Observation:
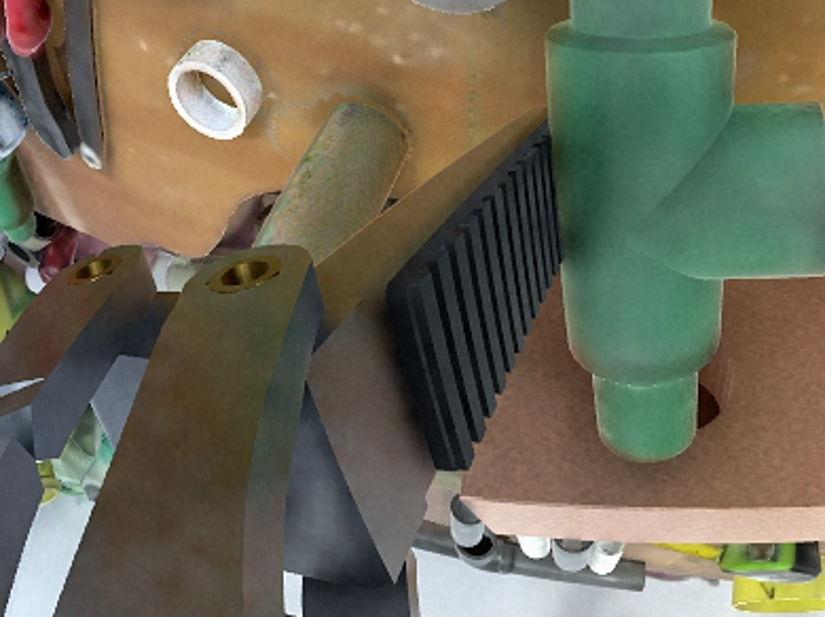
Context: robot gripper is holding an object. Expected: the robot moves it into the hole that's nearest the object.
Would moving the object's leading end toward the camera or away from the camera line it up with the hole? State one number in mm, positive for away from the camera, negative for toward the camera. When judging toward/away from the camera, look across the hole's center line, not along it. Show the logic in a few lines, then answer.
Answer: Leading end at (647, 427), hole at (666, 373)
Gap along the axis ≈ 5.6 mm
Pushed straight in, it lands at (647, 437)
Its miss has a component of 63.3 px toward the camera
Scale that way ≈ 4.23 px/mm
Offset = 63.3 / 4.23 = 15.0 mm
=> 15.0
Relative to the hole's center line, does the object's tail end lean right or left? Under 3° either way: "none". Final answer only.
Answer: none
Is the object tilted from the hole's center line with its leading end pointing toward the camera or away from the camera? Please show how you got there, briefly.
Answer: Leading end at (647, 427)
50 mm back along its center line: (638, 208)
If it were straight, that would be at (641, 294)
The difference has a component of 99.7 px away from the camera
At about 5.39 px/mm, that's 99.7 / 5.39 = 18.5 mm
Its tail end leans asin(18.5 / 50) = 22° that way, so its leading end points toward the camera
=> Toward
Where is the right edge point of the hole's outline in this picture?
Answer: (733, 373)
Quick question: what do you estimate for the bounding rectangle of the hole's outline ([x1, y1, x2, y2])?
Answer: [599, 316, 733, 436]
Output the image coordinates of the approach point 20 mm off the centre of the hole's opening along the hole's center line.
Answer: (667, 328)
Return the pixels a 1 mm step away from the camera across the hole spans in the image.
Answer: 4.0
